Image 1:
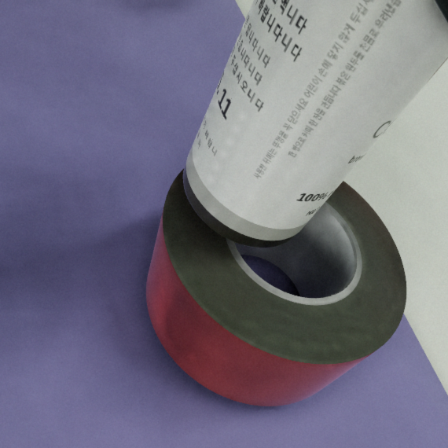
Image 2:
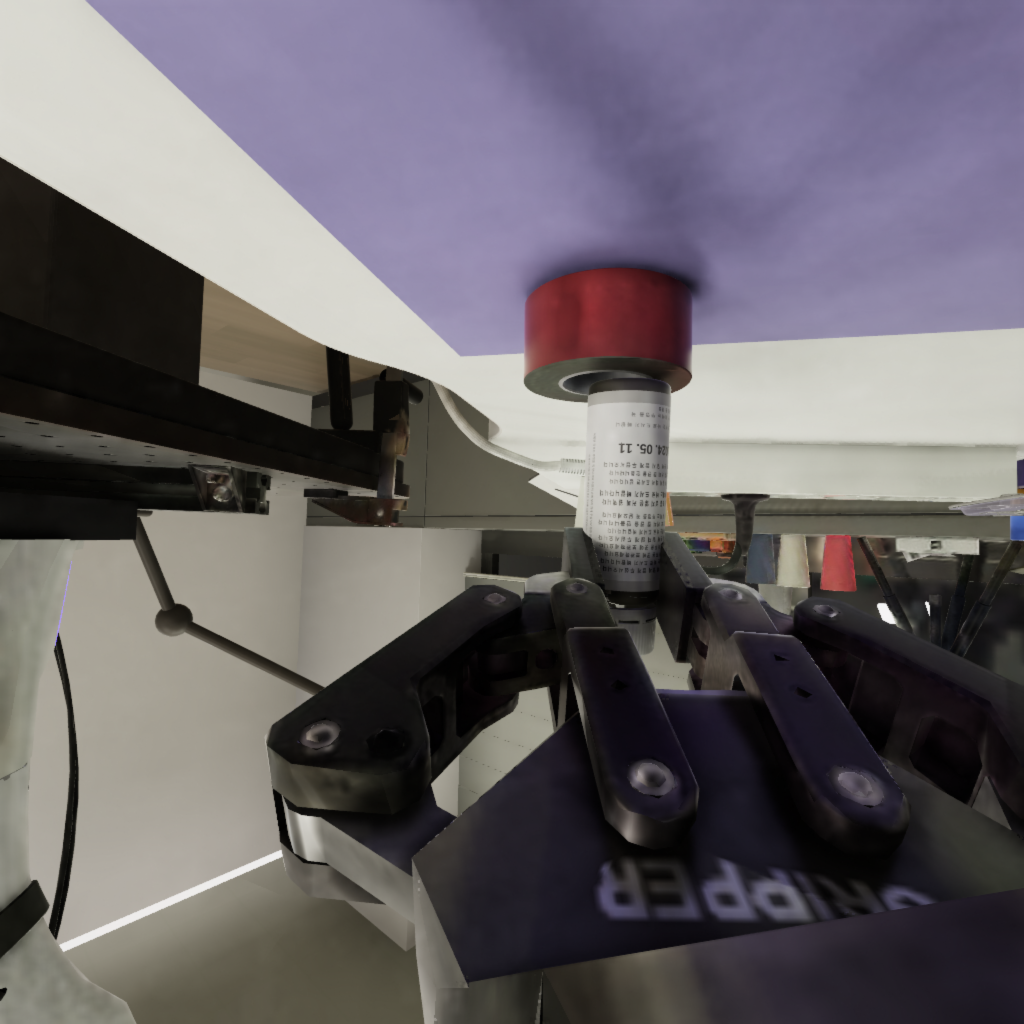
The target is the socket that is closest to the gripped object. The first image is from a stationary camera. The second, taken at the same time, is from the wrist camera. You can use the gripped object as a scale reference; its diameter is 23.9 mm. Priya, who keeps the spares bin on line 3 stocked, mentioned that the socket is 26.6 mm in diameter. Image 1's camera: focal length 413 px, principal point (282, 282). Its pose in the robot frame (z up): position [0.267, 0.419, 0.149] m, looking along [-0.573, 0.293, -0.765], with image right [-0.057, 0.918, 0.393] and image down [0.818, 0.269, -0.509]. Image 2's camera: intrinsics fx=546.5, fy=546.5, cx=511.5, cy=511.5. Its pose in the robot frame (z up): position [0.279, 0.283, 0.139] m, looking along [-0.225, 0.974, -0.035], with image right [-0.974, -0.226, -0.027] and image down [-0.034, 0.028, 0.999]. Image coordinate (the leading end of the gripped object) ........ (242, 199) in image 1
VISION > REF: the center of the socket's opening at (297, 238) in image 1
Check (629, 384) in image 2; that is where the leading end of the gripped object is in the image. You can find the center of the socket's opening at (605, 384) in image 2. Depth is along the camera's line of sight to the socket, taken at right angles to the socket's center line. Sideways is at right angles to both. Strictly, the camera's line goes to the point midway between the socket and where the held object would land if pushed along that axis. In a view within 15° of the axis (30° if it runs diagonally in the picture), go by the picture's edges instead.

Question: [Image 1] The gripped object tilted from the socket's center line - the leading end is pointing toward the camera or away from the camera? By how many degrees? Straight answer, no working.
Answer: toward, 2 degrees
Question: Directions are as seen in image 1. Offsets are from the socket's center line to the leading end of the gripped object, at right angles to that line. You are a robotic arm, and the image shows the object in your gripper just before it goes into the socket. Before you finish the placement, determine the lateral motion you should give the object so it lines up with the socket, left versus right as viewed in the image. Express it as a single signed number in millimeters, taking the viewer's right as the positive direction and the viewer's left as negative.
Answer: +12.7 mm
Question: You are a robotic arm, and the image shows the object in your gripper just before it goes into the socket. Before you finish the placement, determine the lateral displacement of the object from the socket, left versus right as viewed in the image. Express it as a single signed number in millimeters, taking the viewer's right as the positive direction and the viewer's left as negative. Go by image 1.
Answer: -12.7 mm
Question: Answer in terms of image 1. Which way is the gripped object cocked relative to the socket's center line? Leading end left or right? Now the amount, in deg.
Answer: left, 4 degrees
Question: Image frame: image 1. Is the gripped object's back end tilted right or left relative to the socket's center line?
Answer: right
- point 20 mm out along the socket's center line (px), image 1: (349, 164)
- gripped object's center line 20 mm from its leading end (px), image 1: (296, 113)
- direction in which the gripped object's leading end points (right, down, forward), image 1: [-0.47, 0.49, 0.73]
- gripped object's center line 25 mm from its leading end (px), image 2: (625, 469)
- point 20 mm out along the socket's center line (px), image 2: (604, 447)
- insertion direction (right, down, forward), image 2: [0.03, -1.00, 0.04]
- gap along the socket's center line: 3.1 mm
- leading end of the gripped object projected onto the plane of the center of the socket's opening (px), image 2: (629, 373)
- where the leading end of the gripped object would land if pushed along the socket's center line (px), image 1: (237, 209)
